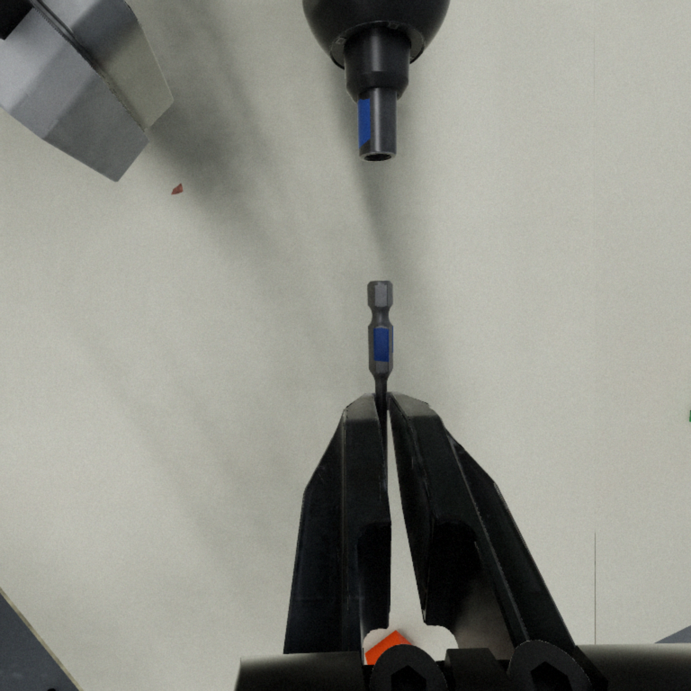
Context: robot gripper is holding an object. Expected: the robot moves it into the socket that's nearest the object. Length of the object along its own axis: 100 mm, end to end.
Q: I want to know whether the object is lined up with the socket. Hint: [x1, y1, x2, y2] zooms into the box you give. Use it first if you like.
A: [140, 110, 520, 490]
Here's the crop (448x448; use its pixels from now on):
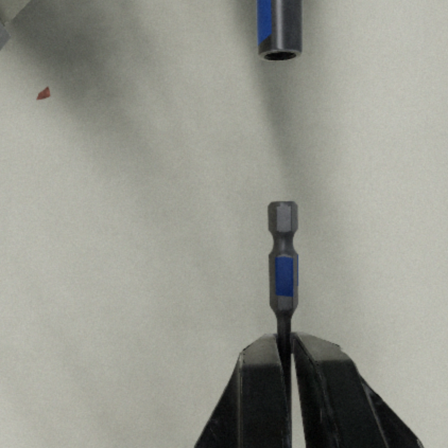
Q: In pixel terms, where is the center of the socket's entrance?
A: (280, 56)
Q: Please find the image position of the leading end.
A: (282, 201)
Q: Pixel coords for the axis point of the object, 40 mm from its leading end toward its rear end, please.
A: (284, 360)
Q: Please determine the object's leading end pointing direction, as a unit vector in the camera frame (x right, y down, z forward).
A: [-0.03, -0.98, -0.20]
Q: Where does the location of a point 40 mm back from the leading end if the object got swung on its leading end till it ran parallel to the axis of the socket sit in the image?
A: (284, 356)
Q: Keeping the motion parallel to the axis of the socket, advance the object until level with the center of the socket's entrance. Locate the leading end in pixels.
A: (281, 49)
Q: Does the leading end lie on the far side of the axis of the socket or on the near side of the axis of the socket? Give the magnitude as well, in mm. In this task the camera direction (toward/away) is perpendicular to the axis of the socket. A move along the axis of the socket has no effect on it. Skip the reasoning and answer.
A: Near side, 6.1 mm
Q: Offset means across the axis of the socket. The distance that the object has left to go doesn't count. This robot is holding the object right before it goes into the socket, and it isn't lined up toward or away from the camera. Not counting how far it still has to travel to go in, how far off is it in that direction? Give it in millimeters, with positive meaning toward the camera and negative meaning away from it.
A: +6.1 mm
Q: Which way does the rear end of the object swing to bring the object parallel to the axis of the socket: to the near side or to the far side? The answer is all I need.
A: Far side
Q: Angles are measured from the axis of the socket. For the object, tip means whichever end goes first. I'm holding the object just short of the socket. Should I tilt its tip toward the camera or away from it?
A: Toward the camera.
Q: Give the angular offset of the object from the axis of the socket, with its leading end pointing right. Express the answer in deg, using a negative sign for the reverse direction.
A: -0.1
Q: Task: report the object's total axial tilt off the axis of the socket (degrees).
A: 3.1°
